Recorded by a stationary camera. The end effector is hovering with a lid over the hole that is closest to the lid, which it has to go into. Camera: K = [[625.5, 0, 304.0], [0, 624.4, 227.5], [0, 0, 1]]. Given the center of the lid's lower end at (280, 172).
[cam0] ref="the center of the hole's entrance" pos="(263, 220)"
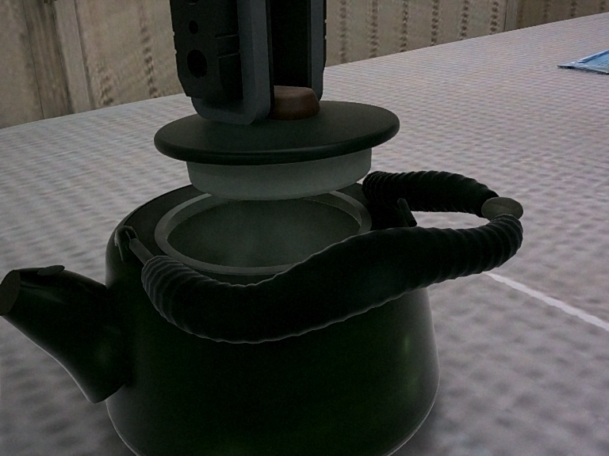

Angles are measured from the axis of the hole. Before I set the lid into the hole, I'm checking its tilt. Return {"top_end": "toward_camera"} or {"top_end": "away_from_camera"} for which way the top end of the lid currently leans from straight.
{"top_end": "away_from_camera"}
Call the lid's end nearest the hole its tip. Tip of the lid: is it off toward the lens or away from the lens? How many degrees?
Toward the lens, 4°
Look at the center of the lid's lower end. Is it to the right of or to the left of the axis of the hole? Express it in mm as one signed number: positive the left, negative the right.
-5.4
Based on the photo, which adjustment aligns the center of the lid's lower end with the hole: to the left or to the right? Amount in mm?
5.4 mm left
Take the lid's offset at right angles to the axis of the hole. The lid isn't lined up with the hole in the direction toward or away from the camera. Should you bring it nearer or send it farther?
Farther
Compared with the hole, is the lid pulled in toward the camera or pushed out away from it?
Pulled in
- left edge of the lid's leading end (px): (190, 179)
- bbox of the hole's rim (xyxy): [164, 185, 360, 266]
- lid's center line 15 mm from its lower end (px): (276, 115)
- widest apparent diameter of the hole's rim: 197 px
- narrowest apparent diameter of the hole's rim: 79 px
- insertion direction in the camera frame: [0.04, 0.91, 0.42]
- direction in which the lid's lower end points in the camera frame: [0.06, 0.93, 0.36]
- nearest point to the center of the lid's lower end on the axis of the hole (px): (260, 168)
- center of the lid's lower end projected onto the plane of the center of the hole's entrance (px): (283, 225)
